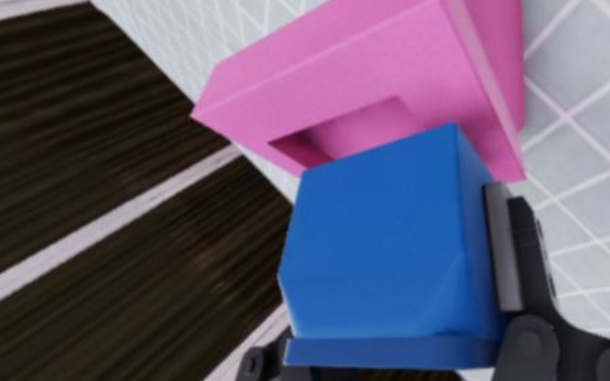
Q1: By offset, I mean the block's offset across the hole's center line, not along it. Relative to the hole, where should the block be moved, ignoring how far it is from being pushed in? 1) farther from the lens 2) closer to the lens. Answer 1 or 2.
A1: 1
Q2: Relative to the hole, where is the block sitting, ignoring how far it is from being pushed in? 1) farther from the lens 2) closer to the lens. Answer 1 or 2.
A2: 2
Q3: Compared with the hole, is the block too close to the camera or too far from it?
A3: Too close
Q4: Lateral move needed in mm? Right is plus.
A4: -18.4 mm
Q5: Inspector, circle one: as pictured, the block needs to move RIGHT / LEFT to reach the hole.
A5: Left
